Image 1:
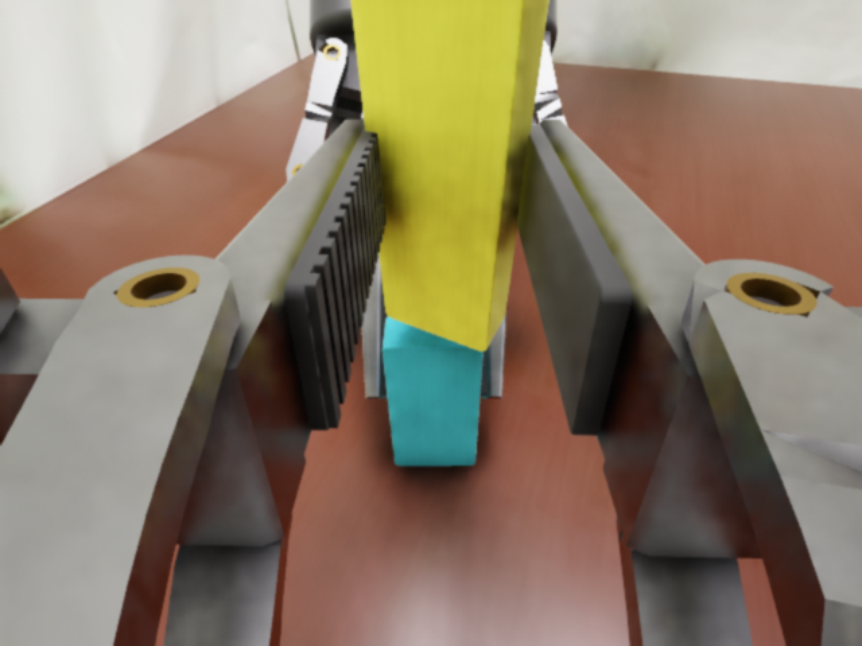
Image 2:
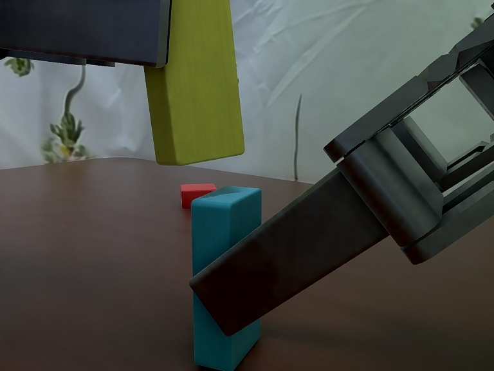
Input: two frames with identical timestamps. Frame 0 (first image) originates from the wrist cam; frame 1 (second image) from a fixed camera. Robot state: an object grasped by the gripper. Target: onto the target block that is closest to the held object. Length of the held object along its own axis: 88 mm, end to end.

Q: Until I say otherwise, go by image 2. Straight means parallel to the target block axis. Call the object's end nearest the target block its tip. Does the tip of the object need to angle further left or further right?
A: Further left

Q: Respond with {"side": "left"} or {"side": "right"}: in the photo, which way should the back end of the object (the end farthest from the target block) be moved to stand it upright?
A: {"side": "right"}

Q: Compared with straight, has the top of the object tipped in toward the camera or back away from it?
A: It has tipped 2 degrees back away from the camera.

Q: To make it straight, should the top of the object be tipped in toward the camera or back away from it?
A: It should be tipped 2 degrees in toward the camera.

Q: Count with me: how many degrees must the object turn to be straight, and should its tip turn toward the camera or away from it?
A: 2 degrees, away from the camera.

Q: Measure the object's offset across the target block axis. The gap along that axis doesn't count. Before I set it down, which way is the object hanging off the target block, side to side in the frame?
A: Left

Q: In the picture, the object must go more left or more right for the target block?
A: More right
